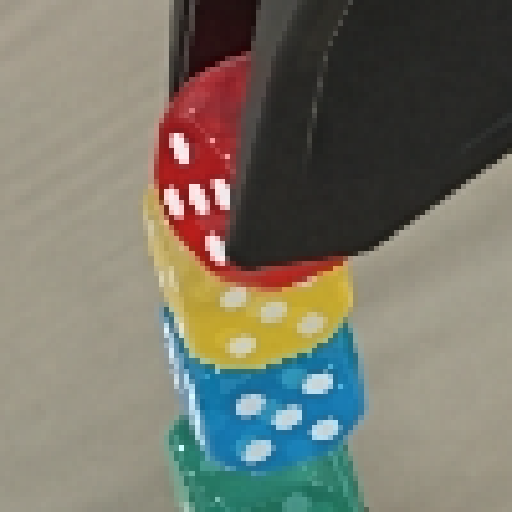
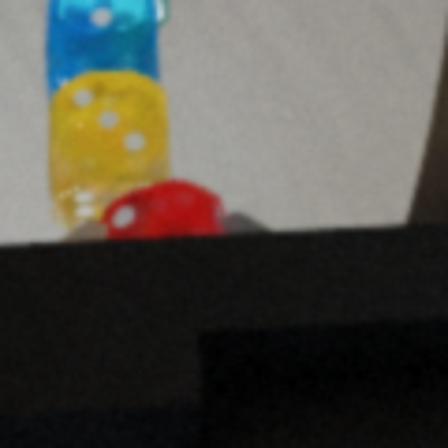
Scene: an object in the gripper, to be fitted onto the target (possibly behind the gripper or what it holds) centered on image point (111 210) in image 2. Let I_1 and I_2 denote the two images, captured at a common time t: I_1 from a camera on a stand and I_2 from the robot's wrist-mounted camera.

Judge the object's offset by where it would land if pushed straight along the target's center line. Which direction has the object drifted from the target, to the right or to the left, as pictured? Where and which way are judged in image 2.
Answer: It has drifted to the right.

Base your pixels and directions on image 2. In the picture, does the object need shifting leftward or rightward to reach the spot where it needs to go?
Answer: It needs shifting leftward.

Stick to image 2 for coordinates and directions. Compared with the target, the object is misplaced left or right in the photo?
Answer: Right

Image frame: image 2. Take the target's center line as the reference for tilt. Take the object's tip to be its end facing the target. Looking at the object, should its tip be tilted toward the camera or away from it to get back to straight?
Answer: toward

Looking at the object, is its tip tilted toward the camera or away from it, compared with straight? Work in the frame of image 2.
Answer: away

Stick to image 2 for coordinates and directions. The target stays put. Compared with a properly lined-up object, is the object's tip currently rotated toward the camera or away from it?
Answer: The tip is rotated 12° away from the camera.
